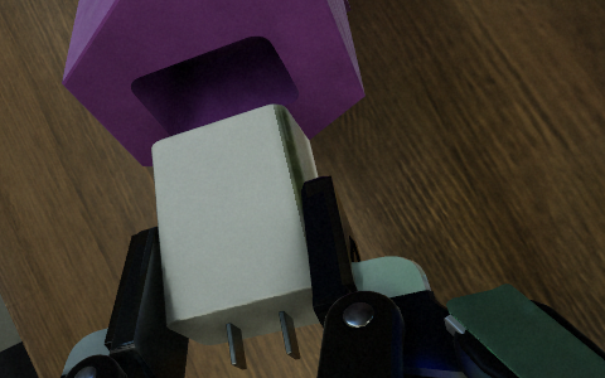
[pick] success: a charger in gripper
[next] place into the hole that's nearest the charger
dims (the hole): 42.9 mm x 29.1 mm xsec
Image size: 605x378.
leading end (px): [230, 144]
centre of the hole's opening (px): [215, 91]
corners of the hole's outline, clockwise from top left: [124, 82], [265, 29], [303, 99], [174, 141]
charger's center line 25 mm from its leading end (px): [243, 227]
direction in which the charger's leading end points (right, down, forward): [-0.10, -0.83, 0.55]
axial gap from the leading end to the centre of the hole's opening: 20.1 mm
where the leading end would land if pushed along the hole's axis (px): [228, 89]
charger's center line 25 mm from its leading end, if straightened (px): [233, 225]
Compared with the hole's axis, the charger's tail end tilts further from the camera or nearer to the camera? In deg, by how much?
3° further
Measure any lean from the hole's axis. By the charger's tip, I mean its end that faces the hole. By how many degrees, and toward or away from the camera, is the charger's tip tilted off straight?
3 degrees, toward the camera.
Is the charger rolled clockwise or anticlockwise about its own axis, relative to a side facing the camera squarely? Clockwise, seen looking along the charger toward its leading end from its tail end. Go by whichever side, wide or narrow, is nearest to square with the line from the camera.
anticlockwise
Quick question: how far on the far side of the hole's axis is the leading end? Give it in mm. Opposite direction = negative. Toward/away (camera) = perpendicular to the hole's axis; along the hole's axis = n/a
-0.6
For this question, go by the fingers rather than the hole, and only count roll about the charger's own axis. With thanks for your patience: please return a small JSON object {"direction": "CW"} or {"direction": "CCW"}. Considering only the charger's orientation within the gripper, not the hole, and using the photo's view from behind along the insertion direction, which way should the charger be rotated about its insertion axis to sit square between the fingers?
{"direction": "CW"}
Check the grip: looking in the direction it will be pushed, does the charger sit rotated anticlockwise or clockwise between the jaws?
It sits rotated anticlockwise between the jaws.
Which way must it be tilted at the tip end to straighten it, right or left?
right
